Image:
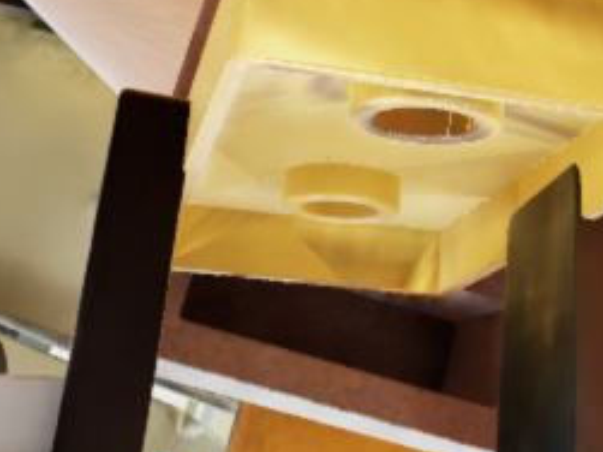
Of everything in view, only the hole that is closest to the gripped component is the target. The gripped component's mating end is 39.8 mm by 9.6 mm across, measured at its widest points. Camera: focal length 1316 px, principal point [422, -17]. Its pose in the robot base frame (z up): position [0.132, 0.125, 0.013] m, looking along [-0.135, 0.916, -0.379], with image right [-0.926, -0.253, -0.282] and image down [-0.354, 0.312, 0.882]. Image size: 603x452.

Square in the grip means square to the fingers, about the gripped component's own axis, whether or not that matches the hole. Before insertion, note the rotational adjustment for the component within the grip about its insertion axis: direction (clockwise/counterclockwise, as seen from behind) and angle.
Clockwise, 2°

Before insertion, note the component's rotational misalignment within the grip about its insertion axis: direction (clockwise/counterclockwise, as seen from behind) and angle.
Counterclockwise, 2°

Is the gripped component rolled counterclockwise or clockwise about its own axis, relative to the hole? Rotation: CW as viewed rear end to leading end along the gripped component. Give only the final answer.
counterclockwise

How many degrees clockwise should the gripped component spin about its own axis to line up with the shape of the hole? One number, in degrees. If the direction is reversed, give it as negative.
10
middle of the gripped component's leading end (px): [302, 246]
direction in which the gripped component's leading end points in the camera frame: [-0.25, 0.36, 0.90]
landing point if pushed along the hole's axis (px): [298, 249]
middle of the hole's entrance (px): [354, 312]
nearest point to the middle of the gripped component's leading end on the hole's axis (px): [359, 310]

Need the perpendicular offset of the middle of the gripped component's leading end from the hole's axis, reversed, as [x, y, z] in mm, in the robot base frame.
[-9.7, 0.0, 5.4]
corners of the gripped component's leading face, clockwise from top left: [155, 193], [449, 226], [446, 298], [145, 268]

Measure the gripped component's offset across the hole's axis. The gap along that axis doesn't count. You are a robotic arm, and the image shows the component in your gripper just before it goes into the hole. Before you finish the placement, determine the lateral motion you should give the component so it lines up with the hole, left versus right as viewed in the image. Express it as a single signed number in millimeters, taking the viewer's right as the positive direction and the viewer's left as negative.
+7.7 mm

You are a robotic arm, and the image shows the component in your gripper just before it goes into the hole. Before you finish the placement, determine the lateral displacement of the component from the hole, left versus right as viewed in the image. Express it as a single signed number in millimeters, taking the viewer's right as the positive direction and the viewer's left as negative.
-7.7 mm

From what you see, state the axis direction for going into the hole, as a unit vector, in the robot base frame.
[0.00, 1.00, 0.00]

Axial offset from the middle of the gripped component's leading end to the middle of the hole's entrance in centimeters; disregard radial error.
Hard to tell from nearly end-on: roughly 0.00 to 1.60 cm. A look from the side would help.

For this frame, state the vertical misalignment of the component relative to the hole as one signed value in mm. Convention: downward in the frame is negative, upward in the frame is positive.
+8.0 mm

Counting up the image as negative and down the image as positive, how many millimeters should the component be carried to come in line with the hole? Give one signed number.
+8.0 mm

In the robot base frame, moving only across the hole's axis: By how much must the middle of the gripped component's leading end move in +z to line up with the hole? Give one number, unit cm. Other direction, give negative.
0.54

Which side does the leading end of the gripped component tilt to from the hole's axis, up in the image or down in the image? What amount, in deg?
3° down
